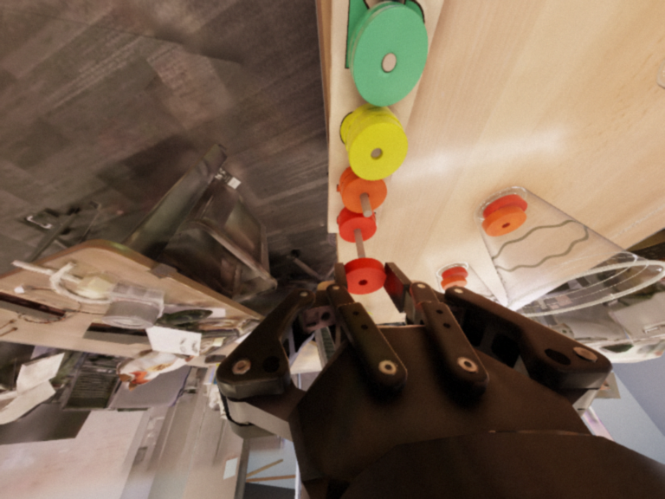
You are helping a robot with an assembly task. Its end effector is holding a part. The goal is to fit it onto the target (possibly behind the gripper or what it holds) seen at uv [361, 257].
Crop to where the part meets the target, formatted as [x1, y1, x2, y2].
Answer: [320, 220, 420, 320]
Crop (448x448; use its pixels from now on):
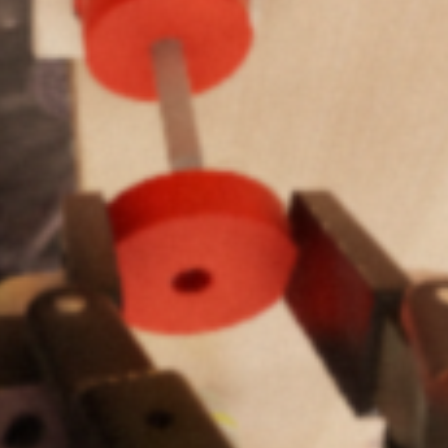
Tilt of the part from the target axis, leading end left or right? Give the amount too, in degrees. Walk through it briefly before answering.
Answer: Leading end at [186, 234]
10 mm back along its center line: [195, 279]
If it were straight, that would be at [195, 282]
The difference has a component of 0.9 px right
At about 5.7 px/mm, that's 0.9 / 5.7 = 0.2 mm
Its back end leans asin(0.2 / 10) = 1° that way, so its leading end points left
So: left, 1°
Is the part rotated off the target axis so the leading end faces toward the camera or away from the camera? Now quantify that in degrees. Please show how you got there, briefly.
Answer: If it were straight, the part would be seen about 60° from end-on
It's seen about 53° from end-on
Its back end leans 60 - 53 = 7° toward the camera, so its leading end points away from the camera
So: away, 7°
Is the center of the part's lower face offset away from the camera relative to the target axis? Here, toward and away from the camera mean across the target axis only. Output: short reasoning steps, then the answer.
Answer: Leading end at [186, 234], target at [187, 166]
Gap along the axis ≈ 16.4 mm
Pushed straight on, it lands at [174, 162]
Its miss has a component of 6.6 px toward the camera
Scale that way ≈ 2.9 px/mm
Offset = 6.6 / 2.9 = 2.3 mm
So: no
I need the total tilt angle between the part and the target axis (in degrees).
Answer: 7°
